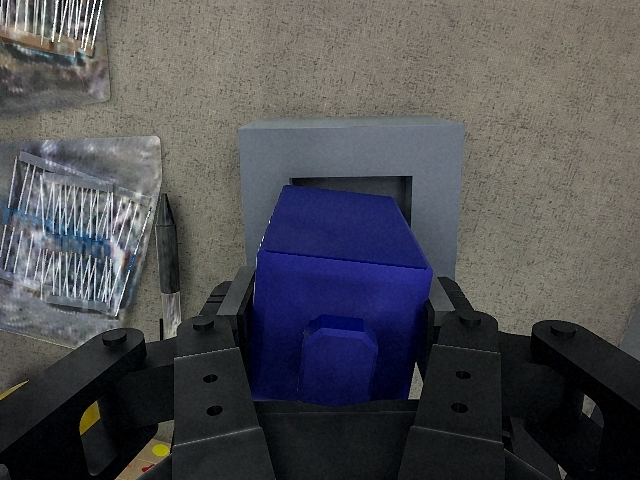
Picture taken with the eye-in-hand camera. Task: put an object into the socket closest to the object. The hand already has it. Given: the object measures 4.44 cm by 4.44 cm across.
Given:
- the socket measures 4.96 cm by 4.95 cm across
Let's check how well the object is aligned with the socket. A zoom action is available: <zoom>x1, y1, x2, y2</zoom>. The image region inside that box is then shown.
<zoom>140, 120, 470, 450</zoom>
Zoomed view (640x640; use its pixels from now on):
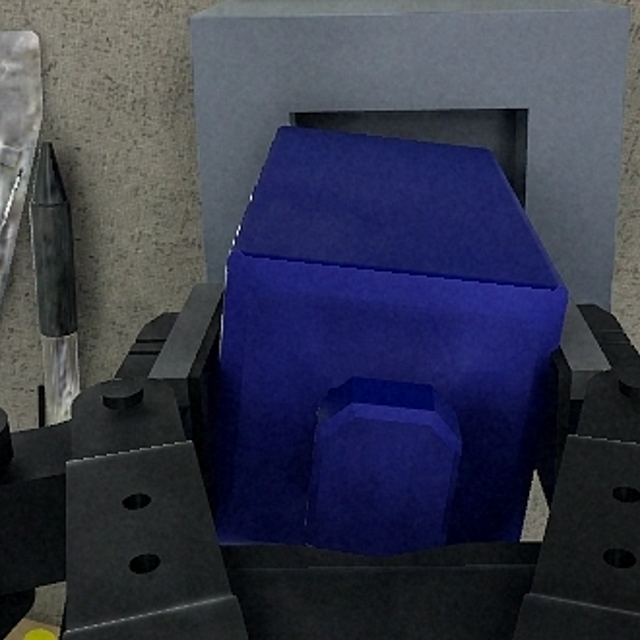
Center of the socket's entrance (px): (409, 224)
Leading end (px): (372, 238)
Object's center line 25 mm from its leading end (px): (374, 281)
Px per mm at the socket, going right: 4.7
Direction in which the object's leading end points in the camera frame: [0.01, -0.32, 0.95]
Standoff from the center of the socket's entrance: 2 mm
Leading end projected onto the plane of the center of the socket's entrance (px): (372, 235)
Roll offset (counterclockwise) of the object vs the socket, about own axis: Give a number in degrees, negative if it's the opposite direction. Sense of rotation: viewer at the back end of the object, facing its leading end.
-8
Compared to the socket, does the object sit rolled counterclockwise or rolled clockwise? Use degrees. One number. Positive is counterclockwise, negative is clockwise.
-8
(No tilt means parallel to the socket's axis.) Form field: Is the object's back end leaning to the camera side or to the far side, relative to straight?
The back end leans 2° to the far side.
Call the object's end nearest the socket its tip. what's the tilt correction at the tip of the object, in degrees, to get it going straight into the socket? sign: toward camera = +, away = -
-2°
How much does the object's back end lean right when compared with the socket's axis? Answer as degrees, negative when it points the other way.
0
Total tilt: 2°
